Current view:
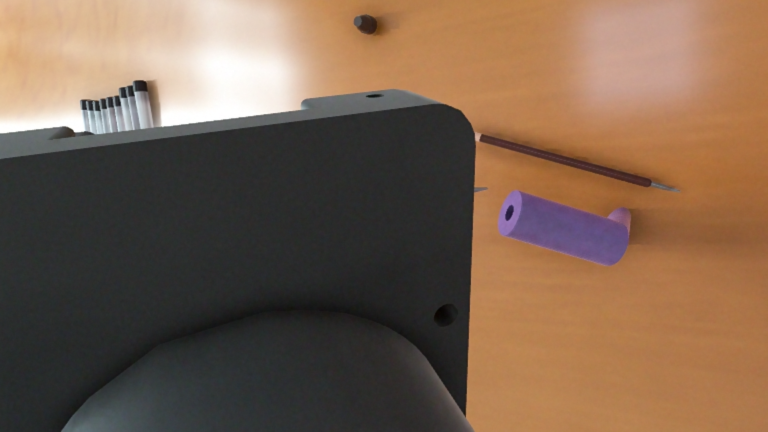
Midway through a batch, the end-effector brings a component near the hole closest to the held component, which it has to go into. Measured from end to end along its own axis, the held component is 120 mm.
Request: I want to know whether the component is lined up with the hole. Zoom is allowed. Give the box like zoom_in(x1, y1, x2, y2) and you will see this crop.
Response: zoom_in(440, 150, 540, 250)
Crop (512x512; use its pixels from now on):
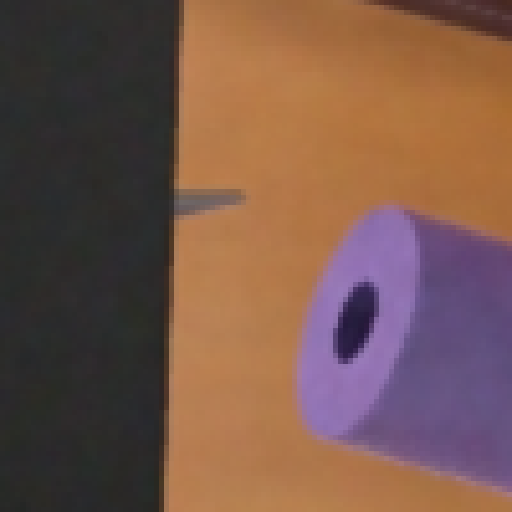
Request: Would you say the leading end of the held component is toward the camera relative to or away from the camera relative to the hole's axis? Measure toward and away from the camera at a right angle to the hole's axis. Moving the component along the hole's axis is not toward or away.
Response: Away
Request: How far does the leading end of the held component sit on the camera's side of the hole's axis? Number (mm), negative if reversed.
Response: -8
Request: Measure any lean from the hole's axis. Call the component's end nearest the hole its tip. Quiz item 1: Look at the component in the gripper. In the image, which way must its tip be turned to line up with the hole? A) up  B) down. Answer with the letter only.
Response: B
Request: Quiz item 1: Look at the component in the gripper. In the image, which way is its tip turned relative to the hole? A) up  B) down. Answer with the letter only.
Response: A
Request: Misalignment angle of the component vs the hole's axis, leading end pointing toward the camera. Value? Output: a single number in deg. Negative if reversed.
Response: -5
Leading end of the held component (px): (247, 195)
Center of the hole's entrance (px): (355, 322)
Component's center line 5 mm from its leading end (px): (183, 203)
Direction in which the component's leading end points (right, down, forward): [0.98, -0.12, 0.19]
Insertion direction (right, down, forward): [0.95, 0.27, 0.15]
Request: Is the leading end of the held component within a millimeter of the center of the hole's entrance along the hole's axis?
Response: No
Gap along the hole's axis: 7 mm
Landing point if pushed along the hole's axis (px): (340, 224)
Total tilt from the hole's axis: 23°
